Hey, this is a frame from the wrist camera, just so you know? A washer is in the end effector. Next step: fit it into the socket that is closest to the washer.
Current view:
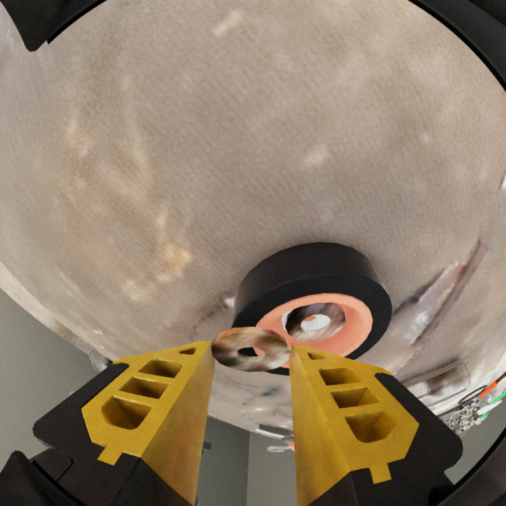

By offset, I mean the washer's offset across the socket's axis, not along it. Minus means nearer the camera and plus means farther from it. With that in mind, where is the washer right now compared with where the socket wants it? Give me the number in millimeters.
-7 mm
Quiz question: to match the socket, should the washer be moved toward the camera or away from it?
Away from it
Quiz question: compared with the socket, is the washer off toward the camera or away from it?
Toward it
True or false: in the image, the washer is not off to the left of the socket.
False
